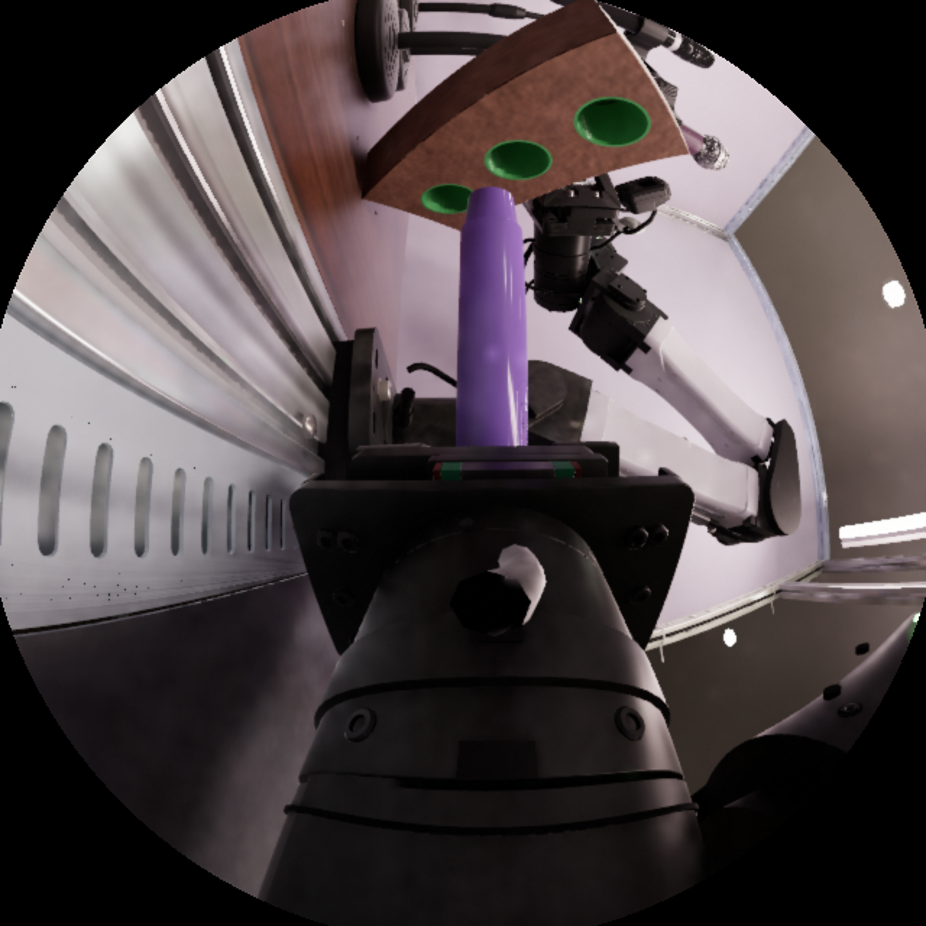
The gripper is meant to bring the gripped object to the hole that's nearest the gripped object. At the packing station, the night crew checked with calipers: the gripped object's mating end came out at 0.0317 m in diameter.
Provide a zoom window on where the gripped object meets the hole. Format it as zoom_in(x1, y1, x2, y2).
zoom_in(270, 30, 680, 440)
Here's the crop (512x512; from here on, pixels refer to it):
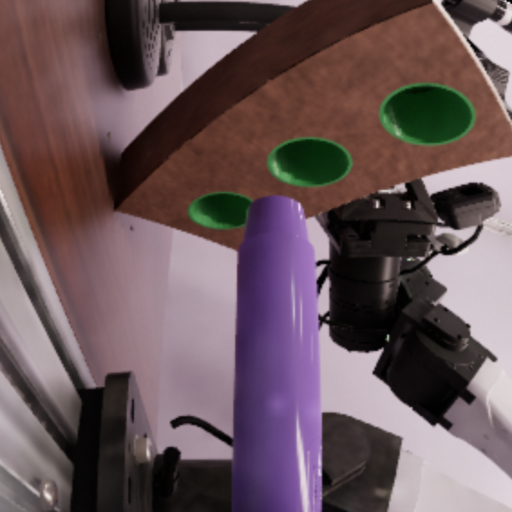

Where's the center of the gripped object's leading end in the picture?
(275, 210)

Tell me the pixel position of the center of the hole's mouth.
(309, 163)

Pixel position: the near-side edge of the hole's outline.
(309, 139)

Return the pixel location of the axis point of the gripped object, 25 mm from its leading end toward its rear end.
(276, 255)

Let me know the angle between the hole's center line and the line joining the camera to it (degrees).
48

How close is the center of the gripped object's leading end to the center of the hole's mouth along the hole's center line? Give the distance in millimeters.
37.6 mm

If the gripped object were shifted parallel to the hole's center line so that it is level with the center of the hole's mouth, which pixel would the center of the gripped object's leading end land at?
(272, 152)

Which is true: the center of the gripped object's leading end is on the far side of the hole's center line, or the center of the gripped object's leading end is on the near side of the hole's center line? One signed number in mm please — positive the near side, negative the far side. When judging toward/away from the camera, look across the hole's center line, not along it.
10.1

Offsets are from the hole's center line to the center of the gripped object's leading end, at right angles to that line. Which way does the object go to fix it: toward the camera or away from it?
Away from the camera, 10.1 mm.

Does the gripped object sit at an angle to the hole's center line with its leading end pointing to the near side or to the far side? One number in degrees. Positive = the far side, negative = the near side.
1
